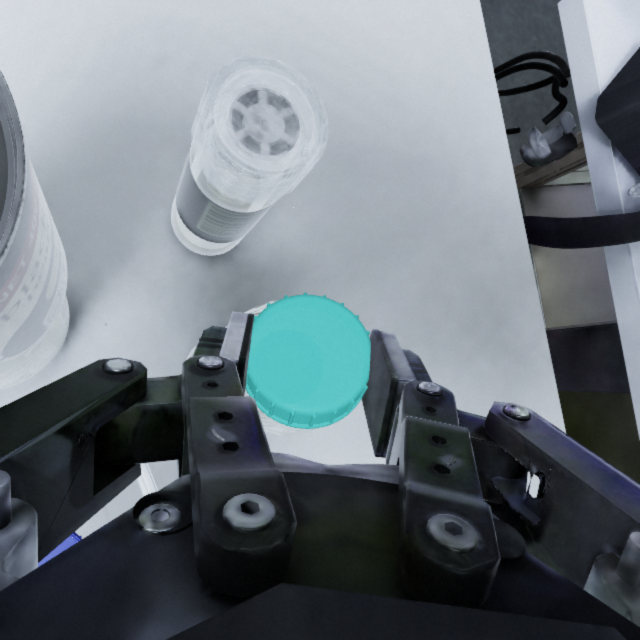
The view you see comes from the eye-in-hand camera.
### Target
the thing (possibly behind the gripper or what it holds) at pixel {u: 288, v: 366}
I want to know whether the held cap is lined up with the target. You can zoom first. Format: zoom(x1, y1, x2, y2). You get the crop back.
zoom(140, 260, 380, 500)
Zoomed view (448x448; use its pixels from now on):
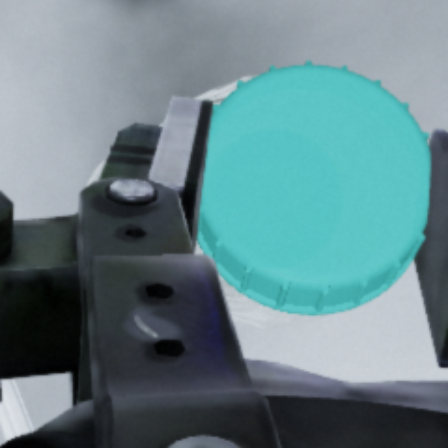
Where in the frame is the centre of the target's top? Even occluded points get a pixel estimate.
[277, 199]
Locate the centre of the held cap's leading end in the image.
[309, 194]
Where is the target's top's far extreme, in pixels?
[395, 188]
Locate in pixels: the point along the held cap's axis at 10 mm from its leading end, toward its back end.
[316, 171]
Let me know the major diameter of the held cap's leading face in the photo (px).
242
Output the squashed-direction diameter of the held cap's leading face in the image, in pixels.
225
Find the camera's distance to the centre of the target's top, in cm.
19.0 cm
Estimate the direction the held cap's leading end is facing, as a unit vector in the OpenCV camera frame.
[-0.14, 0.44, 0.89]
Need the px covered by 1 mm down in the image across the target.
5.4
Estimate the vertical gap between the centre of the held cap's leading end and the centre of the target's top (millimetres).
19.3
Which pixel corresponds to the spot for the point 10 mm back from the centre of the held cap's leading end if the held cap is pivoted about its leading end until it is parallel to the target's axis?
[329, 192]
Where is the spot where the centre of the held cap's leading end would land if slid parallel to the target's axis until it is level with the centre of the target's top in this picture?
[275, 198]
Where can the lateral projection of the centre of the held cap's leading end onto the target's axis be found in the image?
[311, 196]
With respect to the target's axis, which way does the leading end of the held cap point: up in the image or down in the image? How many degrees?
20° down
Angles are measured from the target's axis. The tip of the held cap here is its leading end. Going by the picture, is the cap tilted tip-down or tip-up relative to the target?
tip-down
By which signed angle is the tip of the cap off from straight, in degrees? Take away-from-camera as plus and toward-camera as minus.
+10°
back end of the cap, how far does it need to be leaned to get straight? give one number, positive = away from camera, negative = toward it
+10°
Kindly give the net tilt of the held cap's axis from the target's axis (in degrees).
23
